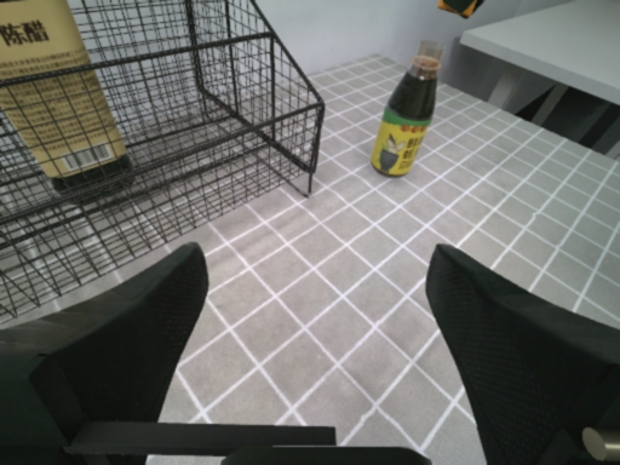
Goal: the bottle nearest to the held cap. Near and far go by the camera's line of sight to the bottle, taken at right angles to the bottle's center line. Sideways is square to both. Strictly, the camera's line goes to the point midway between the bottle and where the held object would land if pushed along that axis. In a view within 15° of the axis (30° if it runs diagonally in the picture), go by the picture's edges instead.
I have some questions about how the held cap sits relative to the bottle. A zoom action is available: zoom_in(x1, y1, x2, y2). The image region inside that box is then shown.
zoom_in(400, 0, 530, 130)
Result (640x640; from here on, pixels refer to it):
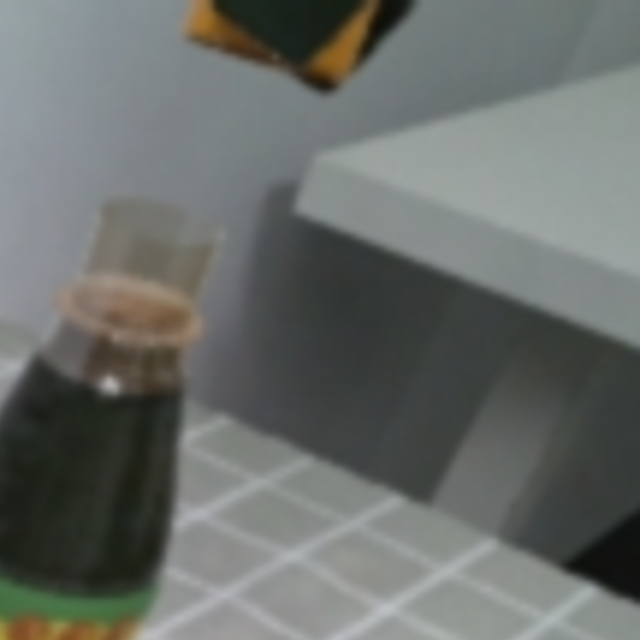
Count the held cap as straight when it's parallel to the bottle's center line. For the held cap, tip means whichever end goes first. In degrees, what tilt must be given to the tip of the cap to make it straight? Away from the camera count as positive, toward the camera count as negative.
+14°
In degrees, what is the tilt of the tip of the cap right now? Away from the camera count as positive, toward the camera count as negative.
-14°
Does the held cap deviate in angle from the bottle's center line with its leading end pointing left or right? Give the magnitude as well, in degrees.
left, 3 degrees
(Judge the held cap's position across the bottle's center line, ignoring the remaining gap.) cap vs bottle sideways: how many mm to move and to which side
7.5 mm, left
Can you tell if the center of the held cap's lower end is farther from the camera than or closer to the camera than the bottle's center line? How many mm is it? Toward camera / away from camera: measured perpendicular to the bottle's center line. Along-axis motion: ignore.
Can't tell exactly from this view: somewhere between 6.0 mm closer and 9.0 mm farther. I'd look again from closer, or from another side.
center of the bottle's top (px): (134, 297)
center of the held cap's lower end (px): (261, 58)
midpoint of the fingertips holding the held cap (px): (268, 44)
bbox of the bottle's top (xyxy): [74, 272, 195, 323]
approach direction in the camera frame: [-0.10, 0.65, 0.75]
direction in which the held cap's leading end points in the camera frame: [-0.23, 0.78, 0.58]
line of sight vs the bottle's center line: 73 degrees
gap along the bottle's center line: 43.8 mm
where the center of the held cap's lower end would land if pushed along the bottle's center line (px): (168, 309)
